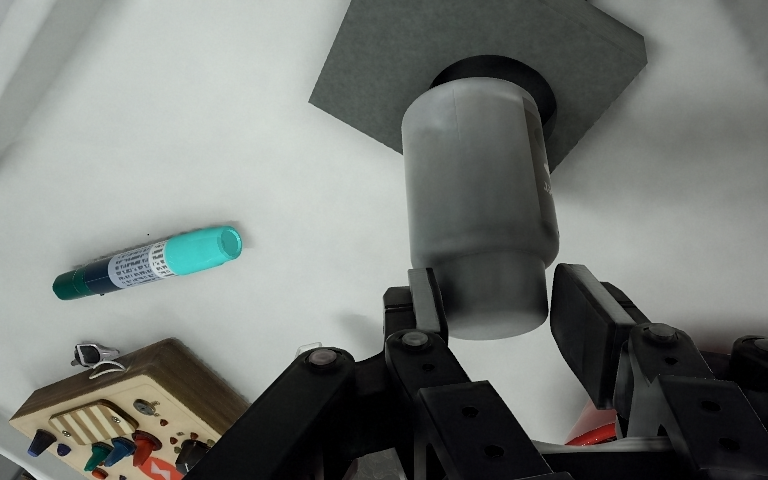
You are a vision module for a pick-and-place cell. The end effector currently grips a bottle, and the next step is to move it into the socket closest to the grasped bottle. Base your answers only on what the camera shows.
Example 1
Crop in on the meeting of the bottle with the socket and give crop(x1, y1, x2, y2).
crop(220, 0, 690, 470)
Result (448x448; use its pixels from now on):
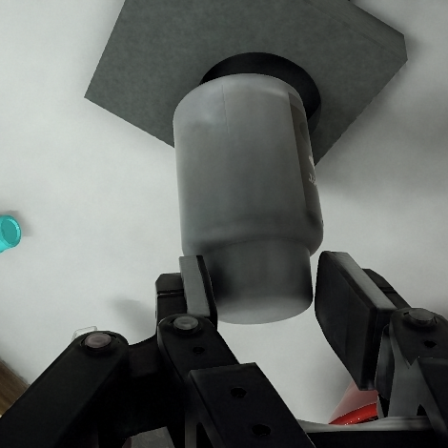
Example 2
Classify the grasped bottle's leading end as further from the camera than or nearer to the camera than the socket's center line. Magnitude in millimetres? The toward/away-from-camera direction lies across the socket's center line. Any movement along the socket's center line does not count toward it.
nearer, 2.5 mm
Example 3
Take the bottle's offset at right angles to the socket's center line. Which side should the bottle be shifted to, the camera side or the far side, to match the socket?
The far side, 2.5 mm.
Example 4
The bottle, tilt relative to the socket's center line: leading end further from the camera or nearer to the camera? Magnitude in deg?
nearer, 20°
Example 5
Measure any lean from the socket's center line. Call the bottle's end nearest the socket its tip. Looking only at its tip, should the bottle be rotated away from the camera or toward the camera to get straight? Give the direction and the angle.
Away from the camera, 20°
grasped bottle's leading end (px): (236, 112)
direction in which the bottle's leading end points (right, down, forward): [-0.03, -0.89, 0.46]
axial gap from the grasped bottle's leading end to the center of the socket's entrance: 10.3 mm
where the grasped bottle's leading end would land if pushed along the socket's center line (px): (241, 98)
